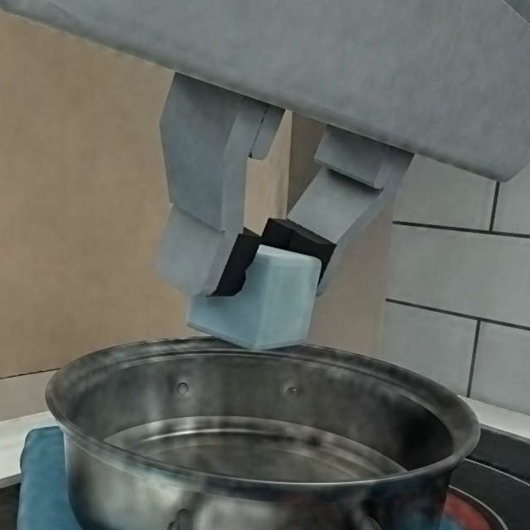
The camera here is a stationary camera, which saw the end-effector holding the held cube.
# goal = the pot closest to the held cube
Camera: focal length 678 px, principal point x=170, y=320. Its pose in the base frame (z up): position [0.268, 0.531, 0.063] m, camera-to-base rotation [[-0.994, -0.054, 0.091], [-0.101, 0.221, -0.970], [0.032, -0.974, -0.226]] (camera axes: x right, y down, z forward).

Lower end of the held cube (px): x=244, y=336
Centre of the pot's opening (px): x=255, y=390
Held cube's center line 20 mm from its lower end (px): x=258, y=262
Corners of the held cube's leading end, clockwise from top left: x=181, y=326, x=236, y=321, x=307, y=345, x=255, y=353
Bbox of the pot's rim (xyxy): [53, 339, 471, 480]
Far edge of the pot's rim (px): x=256, y=340
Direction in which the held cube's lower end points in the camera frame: [-0.16, 0.96, 0.22]
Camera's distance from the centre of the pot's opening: 16.7 cm
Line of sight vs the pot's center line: 71.5 deg
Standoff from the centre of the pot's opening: 9 mm
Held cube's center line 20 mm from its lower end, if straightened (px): x=249, y=261
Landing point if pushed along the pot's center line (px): x=242, y=368

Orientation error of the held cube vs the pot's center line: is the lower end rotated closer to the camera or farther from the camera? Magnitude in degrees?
Closer, 1.2 deg

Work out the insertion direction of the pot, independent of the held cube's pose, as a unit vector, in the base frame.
[0.00, 0.00, -1.00]

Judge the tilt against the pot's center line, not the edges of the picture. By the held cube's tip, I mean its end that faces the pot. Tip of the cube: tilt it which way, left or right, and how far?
7.0° to the right

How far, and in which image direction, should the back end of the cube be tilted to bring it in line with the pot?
7.0° to the left

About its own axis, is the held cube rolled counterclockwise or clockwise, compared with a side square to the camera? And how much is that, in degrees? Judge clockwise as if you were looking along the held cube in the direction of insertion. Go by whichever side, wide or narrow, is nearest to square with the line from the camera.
Clockwise, 34.9 deg

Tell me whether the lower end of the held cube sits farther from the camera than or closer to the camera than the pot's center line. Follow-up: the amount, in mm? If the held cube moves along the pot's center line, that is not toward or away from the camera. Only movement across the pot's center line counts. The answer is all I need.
Farther, 18 mm

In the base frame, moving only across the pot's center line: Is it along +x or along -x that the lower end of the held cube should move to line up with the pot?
-x

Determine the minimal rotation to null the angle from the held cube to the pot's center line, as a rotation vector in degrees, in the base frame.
[-1, 7, 0]

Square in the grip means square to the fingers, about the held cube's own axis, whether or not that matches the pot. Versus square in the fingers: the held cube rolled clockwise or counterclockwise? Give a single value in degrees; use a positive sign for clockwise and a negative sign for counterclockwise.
-2.5
